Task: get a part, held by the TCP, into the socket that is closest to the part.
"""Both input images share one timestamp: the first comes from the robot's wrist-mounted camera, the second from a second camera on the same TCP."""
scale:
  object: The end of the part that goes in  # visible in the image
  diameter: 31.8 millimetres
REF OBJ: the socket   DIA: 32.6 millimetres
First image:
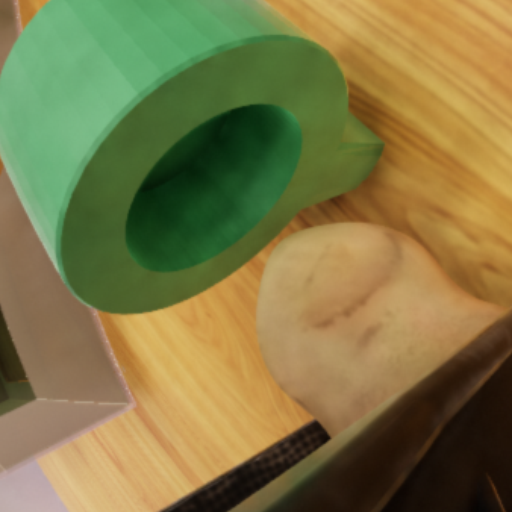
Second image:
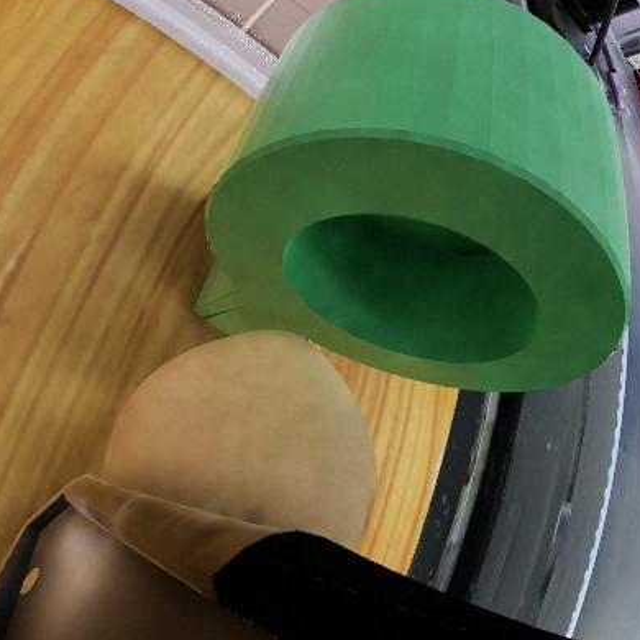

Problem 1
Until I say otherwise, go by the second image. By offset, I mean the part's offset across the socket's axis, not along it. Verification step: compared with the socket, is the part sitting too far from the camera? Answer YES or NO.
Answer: YES
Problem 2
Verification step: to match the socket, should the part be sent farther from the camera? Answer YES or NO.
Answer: NO
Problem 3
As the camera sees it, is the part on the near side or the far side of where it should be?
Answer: the far side
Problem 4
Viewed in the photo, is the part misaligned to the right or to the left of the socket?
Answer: Left
